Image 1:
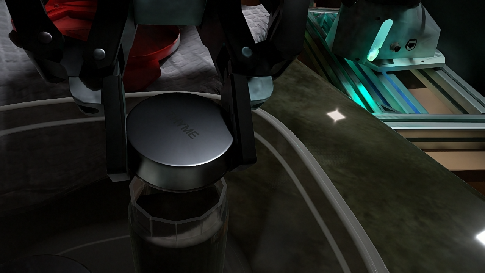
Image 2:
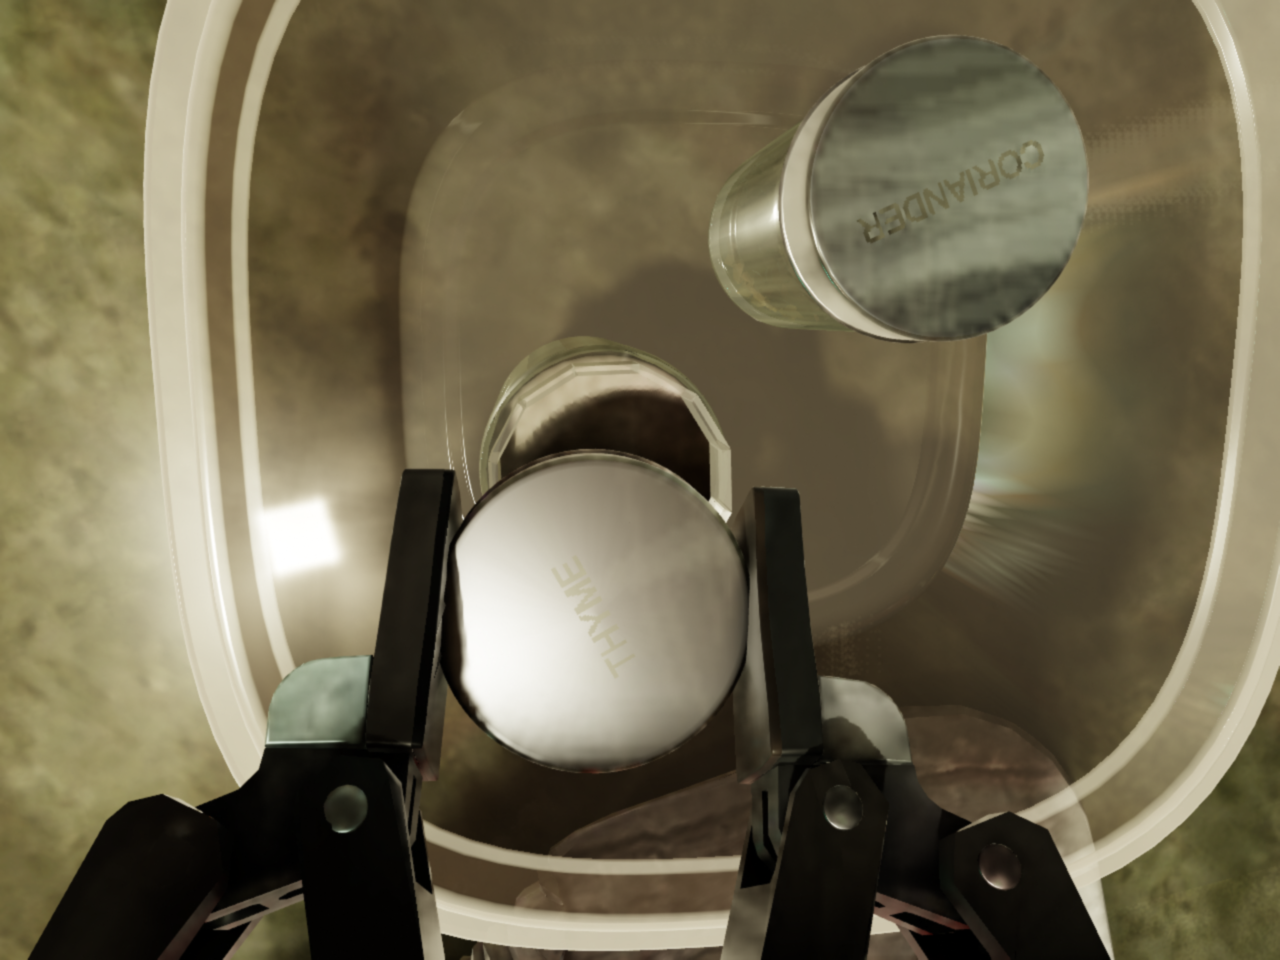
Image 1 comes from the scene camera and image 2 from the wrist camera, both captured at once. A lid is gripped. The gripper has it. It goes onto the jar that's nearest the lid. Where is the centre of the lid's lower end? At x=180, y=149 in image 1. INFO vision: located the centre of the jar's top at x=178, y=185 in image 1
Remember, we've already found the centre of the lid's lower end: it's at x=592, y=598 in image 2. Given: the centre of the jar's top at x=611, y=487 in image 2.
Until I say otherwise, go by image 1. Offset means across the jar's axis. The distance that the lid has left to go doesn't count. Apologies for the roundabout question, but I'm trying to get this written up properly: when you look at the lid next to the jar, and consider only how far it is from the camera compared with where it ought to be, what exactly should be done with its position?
Move it closer to the camera
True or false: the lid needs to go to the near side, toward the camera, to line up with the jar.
True
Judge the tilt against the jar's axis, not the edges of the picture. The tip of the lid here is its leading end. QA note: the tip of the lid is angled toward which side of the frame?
Left
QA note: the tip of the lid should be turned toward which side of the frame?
Right
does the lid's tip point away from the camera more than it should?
yes
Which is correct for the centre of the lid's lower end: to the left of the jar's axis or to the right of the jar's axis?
right
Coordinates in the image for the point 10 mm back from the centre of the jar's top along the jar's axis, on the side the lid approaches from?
x=178, y=166
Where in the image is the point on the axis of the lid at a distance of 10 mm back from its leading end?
x=181, y=132
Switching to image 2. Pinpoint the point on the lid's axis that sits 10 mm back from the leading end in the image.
x=594, y=610
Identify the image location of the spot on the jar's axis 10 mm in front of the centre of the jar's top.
x=617, y=500
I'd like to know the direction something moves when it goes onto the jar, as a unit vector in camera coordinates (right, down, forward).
[-0.11, -0.17, 0.98]
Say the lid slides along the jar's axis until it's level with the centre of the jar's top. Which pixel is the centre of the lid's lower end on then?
x=590, y=590
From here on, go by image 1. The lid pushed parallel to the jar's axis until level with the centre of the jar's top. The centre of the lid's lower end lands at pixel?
x=180, y=157
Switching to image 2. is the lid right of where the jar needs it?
no
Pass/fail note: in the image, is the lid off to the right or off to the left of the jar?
Off to the left
